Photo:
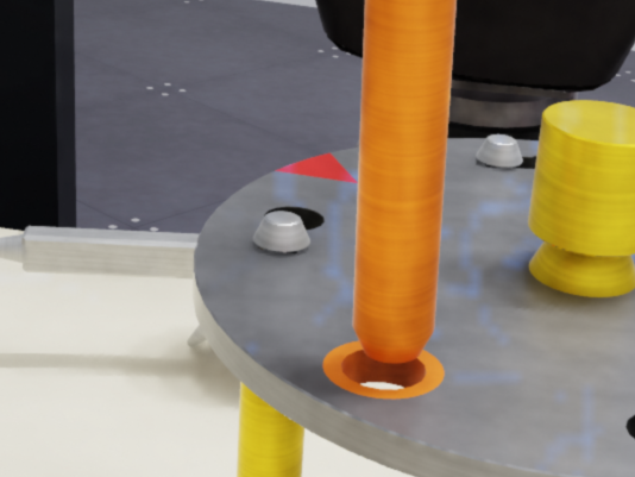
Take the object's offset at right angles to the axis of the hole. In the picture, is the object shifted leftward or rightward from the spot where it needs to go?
It's shifted rightward.
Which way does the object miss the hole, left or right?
right
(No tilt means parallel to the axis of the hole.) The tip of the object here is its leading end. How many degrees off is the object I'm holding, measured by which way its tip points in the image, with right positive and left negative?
2°
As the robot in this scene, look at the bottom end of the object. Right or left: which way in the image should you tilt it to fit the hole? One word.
left
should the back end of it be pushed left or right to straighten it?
right
